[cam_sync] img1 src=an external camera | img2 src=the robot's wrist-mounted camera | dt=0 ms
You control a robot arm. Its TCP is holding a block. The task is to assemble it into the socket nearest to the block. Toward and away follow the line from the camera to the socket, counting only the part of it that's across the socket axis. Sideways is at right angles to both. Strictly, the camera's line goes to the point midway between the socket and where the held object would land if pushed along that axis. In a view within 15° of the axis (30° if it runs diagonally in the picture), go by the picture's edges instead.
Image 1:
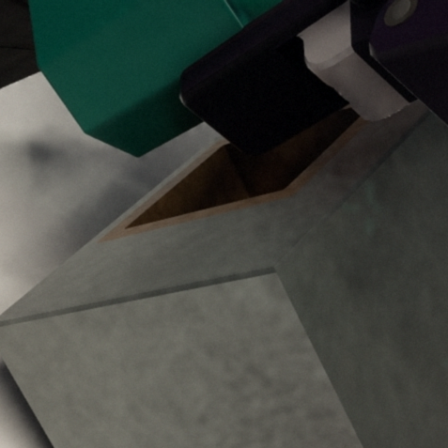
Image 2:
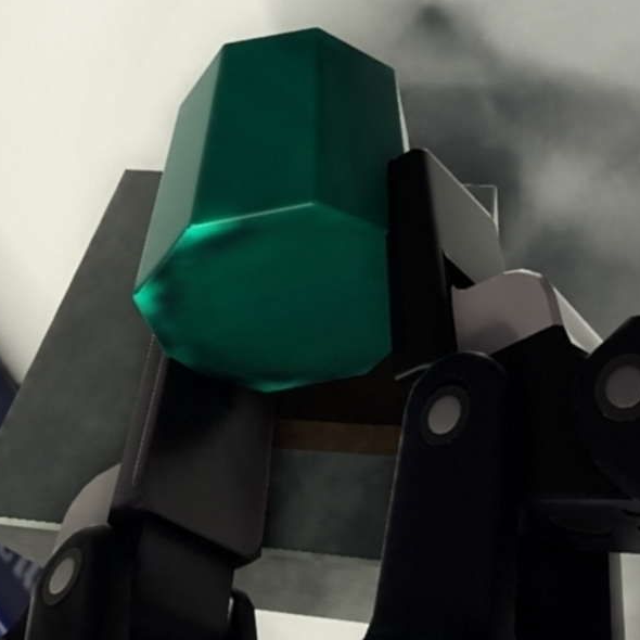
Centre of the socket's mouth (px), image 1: x=250, y=164
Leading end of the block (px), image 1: x=227, y=101
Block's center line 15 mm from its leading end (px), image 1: x=185, y=36
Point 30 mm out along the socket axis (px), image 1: x=183, y=28
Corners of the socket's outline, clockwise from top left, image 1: x=121, y=230, x=223, y=144, x=380, y=98, x=284, y=189
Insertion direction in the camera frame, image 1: [0.44, 0.85, 0.29]
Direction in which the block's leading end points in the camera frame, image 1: [0.55, 0.80, 0.25]
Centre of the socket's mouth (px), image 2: x=334, y=306
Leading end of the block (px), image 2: x=318, y=278
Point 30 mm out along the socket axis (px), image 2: x=301, y=214
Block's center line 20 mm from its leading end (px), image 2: x=289, y=199
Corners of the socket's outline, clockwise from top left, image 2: x=263, y=207, x=452, y=217, x=426, y=432, x=198, y=411
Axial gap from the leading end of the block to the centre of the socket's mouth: 13.8 mm
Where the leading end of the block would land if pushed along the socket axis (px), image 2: x=332, y=316
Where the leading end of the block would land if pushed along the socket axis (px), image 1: x=257, y=163

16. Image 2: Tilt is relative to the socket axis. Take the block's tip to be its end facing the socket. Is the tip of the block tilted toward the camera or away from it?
toward

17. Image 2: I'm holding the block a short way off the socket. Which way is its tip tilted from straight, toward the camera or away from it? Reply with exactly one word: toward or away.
toward

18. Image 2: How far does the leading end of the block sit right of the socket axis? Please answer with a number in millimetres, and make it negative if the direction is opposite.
-1.0

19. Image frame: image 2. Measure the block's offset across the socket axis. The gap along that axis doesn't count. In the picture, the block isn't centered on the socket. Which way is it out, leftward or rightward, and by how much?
Leftward, 1.0 mm

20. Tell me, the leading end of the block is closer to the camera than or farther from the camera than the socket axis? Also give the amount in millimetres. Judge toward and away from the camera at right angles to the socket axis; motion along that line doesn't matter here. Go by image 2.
1.7 mm closer

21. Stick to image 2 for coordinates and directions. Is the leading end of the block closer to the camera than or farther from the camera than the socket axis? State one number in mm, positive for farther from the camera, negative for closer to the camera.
-1.7

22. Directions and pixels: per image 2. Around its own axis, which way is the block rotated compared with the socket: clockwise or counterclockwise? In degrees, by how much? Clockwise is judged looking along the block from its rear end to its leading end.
14° counterclockwise
